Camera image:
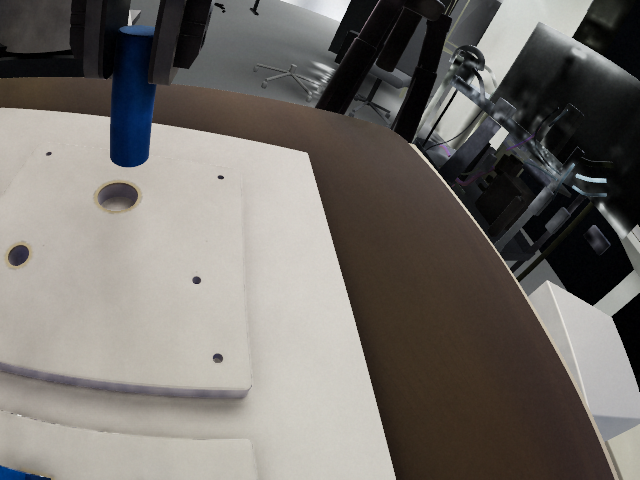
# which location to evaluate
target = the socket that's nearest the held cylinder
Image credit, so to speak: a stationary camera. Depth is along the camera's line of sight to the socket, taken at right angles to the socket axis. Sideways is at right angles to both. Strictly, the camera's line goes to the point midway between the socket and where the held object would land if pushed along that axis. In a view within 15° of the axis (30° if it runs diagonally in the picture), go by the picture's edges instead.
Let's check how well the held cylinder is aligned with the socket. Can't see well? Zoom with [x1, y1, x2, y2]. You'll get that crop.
[30, 0, 280, 250]
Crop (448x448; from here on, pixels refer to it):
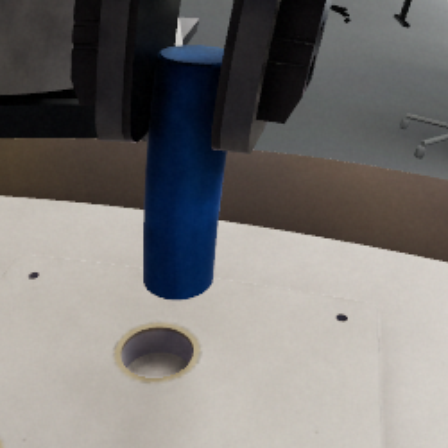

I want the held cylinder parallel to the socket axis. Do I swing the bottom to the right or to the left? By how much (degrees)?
1° left
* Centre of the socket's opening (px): (157, 350)
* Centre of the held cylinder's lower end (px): (178, 280)
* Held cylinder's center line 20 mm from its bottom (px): (182, 196)
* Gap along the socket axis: 20.2 mm
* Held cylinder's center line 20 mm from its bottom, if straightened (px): (183, 197)
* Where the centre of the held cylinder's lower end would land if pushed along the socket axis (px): (177, 351)
